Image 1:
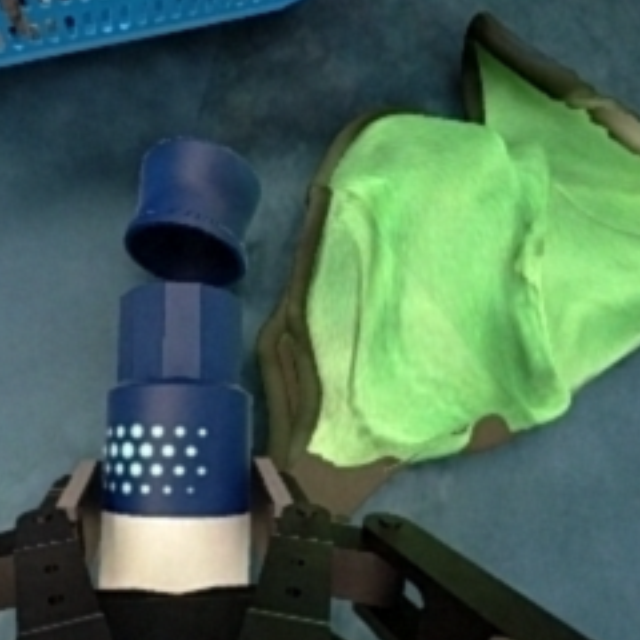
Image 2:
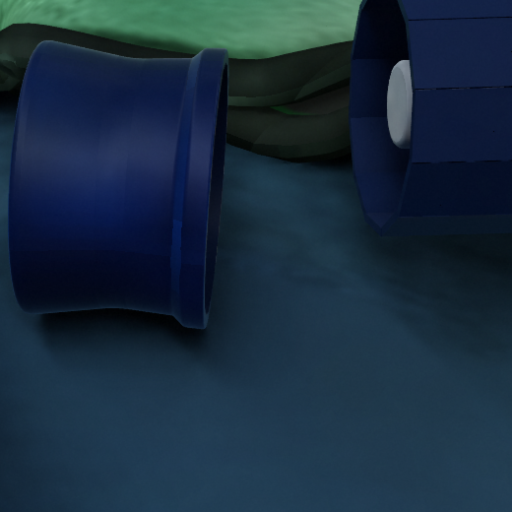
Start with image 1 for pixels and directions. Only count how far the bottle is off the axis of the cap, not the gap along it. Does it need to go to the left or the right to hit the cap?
left
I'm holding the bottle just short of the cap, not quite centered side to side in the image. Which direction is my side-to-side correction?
Leftward.
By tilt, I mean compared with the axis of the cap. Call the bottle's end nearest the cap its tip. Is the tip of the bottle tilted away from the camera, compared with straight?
No
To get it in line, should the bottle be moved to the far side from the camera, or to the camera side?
To the far side from the camera, 17.7 mm.
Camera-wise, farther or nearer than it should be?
Nearer
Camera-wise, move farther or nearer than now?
Farther
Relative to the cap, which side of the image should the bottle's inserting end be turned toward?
Right
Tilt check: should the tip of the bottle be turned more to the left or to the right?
right
